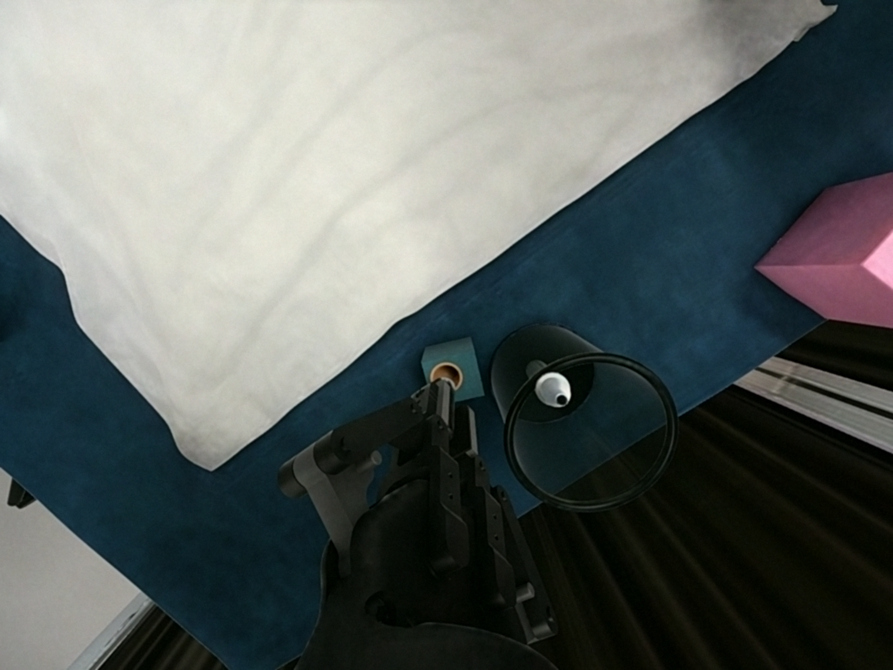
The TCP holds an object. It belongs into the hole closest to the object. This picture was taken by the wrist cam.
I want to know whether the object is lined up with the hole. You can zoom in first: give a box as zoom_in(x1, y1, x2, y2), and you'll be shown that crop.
zoom_in(390, 330, 490, 430)
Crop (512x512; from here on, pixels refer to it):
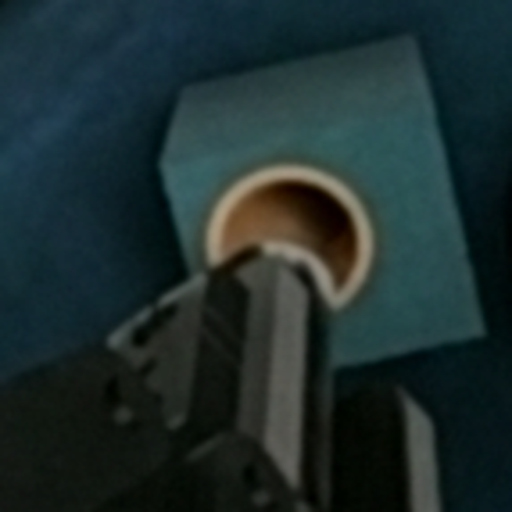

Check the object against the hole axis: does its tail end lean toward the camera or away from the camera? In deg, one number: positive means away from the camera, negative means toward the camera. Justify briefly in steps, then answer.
If it were straight, the object would be seen about 21° from end-on
It's seen about 35° from end-on
Its tail end leans 35 - 21 = 14° away from the camera, so its leading end points toward the camera
So: +14

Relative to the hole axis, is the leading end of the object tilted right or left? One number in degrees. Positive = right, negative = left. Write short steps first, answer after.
Leading end at [272, 293]
10 mm back along its center line: [270, 340]
If it were straight, that would be at [271, 322]
The difference has a component of 0.3 px left
At about 8.1 px/mm, that's 0.3 / 8.1 = 0.0 mm
Its tail end leans asin(0.0 / 10) = 0° that way
So: 0

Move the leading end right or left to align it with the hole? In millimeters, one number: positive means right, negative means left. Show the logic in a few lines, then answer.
Leading end at [272, 293], hole at [289, 245]
Gap along the axis ≈ 4.7 mm
Pushed straight in, it lands at [273, 280]
Its miss has a component of 14.2 px left
Scale that way ≈ 7.62 px/mm
Offset = 14.2 / 7.62 = 1.9 mm
So: +1.9

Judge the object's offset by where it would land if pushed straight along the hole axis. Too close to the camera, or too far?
Too far.

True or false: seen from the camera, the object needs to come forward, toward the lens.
True

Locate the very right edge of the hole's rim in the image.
[359, 248]

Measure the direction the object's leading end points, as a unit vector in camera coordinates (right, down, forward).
[0.03, -0.44, 0.90]

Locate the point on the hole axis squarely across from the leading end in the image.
[289, 257]
